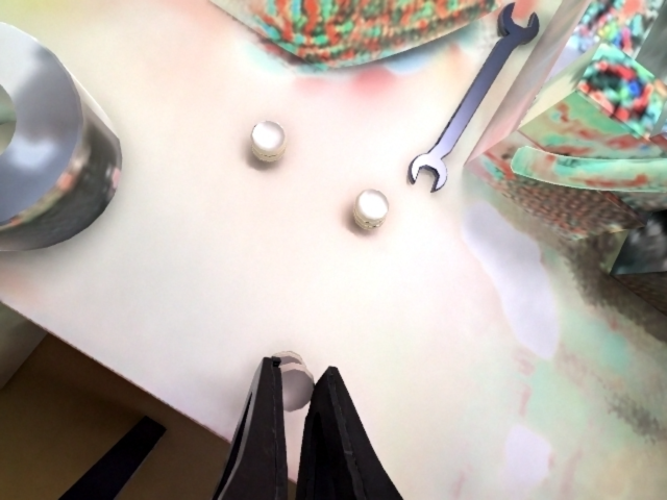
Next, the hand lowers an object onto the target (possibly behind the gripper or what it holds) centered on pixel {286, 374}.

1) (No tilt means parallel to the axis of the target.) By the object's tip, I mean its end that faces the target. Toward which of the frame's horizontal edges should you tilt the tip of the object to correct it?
Toward the bottom edge
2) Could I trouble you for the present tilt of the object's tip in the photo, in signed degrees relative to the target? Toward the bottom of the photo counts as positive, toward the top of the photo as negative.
-10°
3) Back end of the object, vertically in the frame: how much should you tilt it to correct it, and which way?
10°, up
